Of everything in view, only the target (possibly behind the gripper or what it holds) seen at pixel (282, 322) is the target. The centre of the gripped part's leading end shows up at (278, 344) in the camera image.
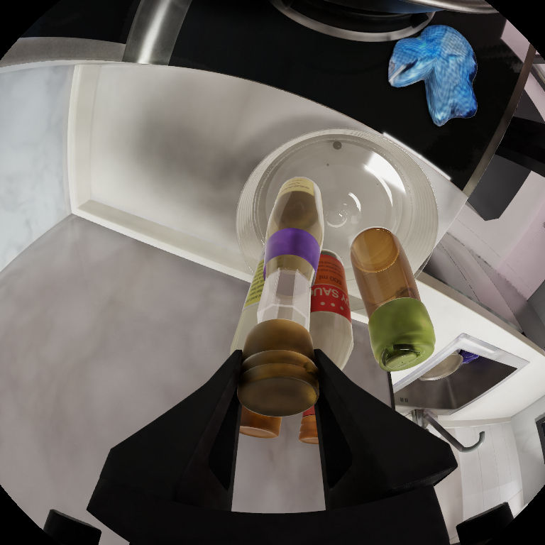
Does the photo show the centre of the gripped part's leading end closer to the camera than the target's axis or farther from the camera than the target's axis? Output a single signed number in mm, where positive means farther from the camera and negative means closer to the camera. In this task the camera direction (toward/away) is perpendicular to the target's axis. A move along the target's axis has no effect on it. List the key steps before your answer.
Leading end at (278, 344), target at (282, 322)
Gap along the axis ≈ 11.9 mm
Pushed straight on, it lands at (281, 326)
Its miss has a component of 3.9 px farther from the camera
Scale that way ≈ 1.19 px/mm
Offset = 3.9 / 1.19 = 3.3 mm
=> 3.3
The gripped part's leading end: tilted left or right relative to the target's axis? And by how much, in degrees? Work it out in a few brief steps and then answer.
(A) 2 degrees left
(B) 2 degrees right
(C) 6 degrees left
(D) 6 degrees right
Leading end at (278, 344)
30 mm back along its center line: (278, 393)
If it were straight, that would be at (269, 398)
The difference has a component of 7.4 px right
At about 2.38 px/mm, that's 7.4 / 2.38 = 3.1 mm
Its back end leans asin(3.1 / 30) = 6° that way, so its leading end points left
=> C
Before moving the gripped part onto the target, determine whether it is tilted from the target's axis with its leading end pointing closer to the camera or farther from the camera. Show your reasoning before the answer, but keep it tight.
If it were straight, the gripped part would be seen about 55° from end-on
It's seen about 44° from end-on
Its back end leans 55 - 44 = 11° closer to the camera, so its leading end points farther from the camera
=> Farther
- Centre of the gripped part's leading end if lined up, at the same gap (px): (279, 340)
